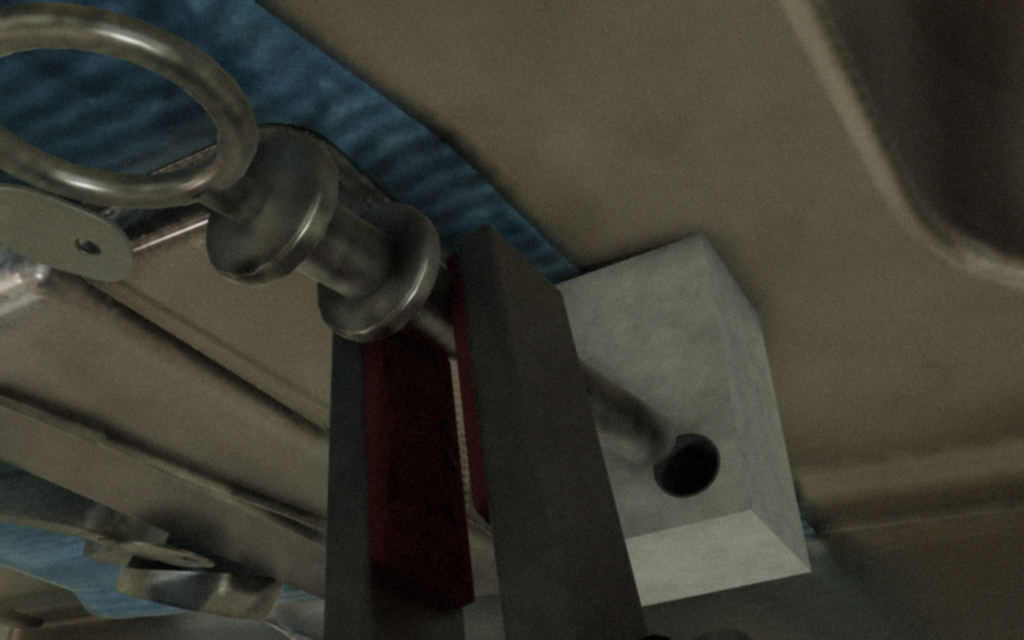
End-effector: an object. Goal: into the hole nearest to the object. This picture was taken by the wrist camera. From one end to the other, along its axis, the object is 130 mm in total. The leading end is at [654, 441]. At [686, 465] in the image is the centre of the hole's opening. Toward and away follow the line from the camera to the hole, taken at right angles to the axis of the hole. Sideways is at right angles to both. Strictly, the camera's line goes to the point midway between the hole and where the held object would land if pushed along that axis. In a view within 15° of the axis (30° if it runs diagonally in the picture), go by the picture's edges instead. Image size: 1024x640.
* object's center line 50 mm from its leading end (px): [494, 346]
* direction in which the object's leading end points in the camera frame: [0.56, 0.36, 0.75]
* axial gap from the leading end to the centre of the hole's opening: 4.9 mm
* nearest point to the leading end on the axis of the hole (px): [676, 455]
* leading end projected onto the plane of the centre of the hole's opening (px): [664, 451]
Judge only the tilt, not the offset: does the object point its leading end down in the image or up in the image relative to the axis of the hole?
up
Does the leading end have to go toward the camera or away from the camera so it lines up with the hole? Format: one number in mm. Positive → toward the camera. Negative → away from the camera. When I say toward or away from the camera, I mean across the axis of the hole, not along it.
5.1
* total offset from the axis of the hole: 5.2 mm
